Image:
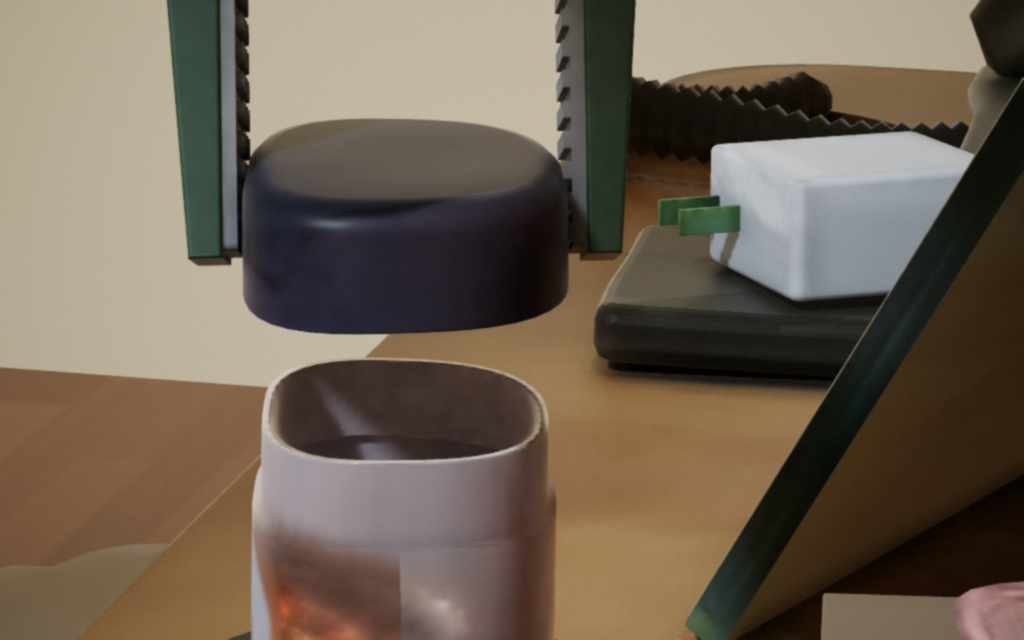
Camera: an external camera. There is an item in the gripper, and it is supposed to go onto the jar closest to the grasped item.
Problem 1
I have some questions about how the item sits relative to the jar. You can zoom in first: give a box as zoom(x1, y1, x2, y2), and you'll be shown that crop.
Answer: zoom(180, 0, 730, 550)
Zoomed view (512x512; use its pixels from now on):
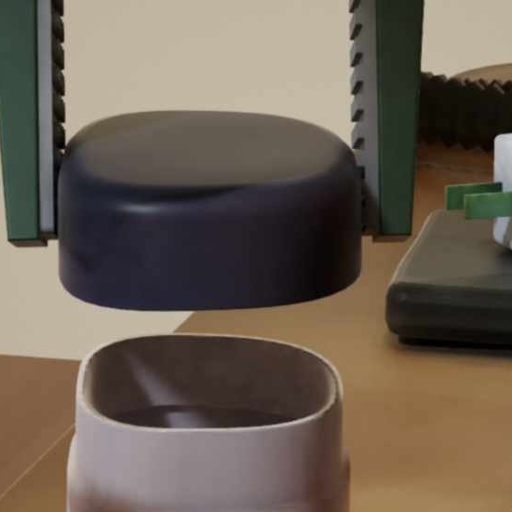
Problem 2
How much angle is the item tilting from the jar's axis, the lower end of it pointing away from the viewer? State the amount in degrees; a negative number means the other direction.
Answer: 0
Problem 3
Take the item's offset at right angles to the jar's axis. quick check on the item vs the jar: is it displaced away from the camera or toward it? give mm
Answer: toward the camera, 4.2 mm
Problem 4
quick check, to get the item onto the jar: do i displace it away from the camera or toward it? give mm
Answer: away from the camera, 4.2 mm
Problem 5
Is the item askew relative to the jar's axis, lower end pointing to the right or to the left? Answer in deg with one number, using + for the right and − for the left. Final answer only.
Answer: 0
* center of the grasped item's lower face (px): (210, 260)
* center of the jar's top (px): (210, 378)
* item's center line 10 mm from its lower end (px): (210, 195)
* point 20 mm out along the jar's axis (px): (211, 252)
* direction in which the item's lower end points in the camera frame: [-0.01, 0.97, 0.26]
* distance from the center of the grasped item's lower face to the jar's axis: 4.2 mm
